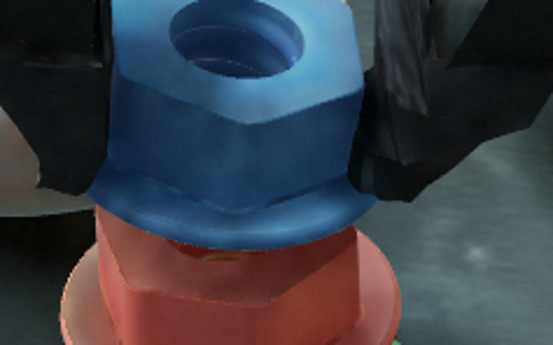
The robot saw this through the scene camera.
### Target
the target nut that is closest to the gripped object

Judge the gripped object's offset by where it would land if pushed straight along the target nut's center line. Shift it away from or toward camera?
Toward
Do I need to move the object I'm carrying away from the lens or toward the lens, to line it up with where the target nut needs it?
I need to move it toward the lens.
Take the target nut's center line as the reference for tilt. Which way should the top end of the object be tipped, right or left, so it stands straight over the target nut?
It should be tipped left.
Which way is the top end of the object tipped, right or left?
It's tipped right.
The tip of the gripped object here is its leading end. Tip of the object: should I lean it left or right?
Right.
